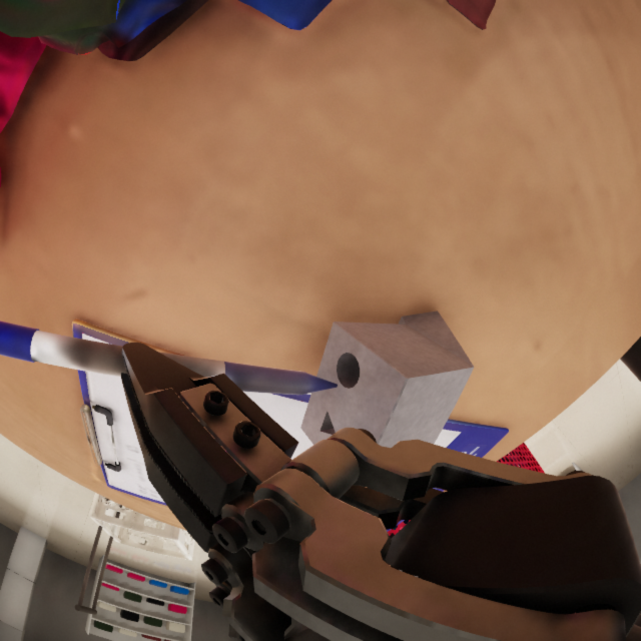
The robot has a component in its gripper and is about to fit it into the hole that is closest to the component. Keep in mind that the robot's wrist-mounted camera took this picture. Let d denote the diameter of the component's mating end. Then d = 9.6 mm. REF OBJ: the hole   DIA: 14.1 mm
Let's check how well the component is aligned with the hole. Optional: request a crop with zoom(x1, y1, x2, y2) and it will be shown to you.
zoom(260, 320, 400, 460)
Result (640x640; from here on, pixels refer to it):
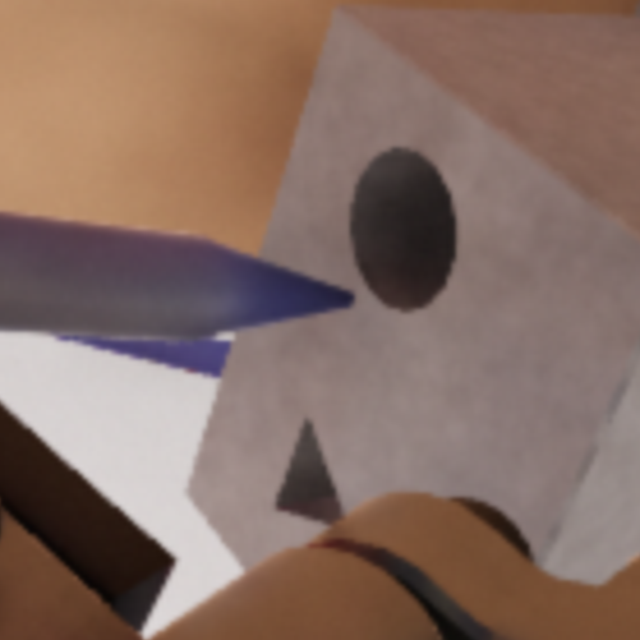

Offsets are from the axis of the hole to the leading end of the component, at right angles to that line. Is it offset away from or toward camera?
Away

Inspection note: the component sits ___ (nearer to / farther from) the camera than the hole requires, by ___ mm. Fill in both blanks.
Farther from, 7 mm

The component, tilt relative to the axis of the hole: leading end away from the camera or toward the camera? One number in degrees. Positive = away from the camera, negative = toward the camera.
-4

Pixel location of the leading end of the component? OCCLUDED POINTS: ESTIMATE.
[349, 299]

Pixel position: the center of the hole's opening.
[401, 229]

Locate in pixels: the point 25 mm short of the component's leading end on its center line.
[92, 279]

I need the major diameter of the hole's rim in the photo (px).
162 px

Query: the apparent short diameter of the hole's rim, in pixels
105 px

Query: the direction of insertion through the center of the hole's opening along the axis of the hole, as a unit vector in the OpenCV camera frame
[0.81, 0.03, 0.58]

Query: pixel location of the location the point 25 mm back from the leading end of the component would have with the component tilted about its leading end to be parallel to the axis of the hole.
[103, 324]

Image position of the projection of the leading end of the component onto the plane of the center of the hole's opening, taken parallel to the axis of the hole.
[358, 298]

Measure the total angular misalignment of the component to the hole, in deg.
9 degrees
